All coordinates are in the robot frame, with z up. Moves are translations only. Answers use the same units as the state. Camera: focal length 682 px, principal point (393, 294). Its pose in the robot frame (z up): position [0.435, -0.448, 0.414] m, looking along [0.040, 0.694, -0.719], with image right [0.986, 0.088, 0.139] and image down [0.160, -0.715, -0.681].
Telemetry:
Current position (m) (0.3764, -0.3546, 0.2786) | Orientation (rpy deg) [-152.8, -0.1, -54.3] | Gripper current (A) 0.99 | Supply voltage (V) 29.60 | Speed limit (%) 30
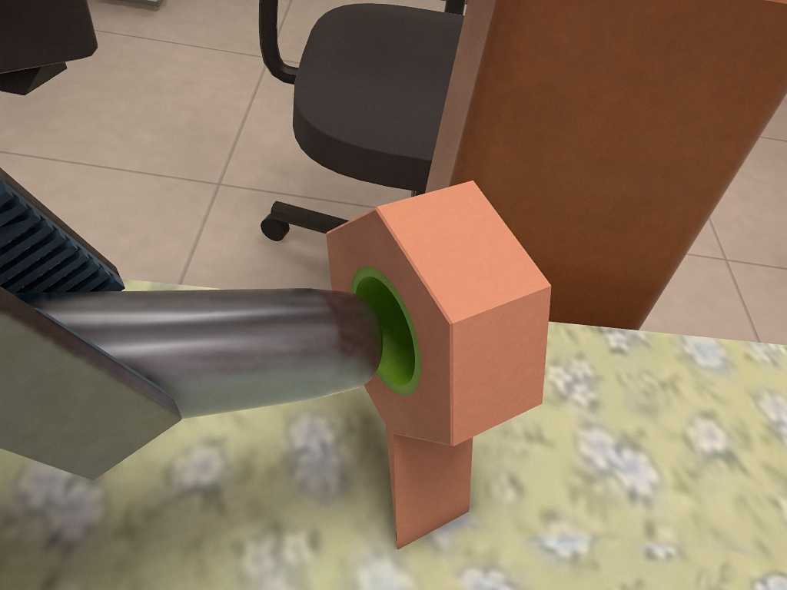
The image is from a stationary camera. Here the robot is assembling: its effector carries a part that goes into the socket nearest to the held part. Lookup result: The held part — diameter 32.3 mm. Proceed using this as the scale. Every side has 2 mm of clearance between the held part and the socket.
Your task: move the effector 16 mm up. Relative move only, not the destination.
(0.0000, 0.0000, 0.0160)
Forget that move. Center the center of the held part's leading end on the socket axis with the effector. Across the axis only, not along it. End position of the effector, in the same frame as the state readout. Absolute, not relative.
(0.3762, -0.3543, 0.2767)
